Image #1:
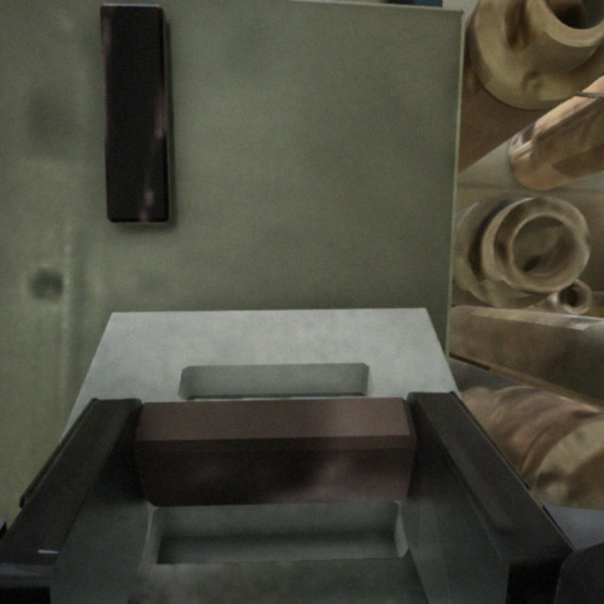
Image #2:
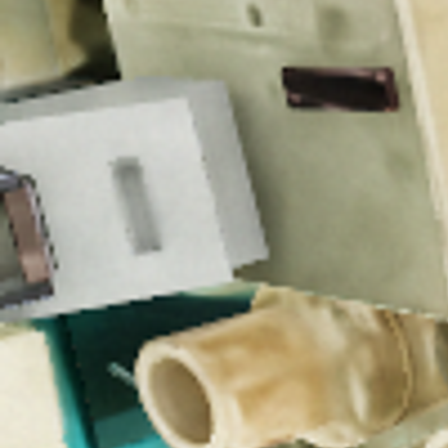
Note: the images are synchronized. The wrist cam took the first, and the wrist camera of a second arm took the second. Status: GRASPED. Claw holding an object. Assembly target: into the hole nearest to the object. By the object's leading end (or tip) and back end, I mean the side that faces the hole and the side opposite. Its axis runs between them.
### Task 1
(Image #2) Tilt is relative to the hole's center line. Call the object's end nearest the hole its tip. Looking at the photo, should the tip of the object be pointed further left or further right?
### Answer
It should be pointed further left.
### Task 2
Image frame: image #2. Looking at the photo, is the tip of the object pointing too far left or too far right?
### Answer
It's pointing too far right.
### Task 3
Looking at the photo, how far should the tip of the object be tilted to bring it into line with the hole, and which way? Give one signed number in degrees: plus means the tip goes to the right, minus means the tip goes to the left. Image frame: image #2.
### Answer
-5°
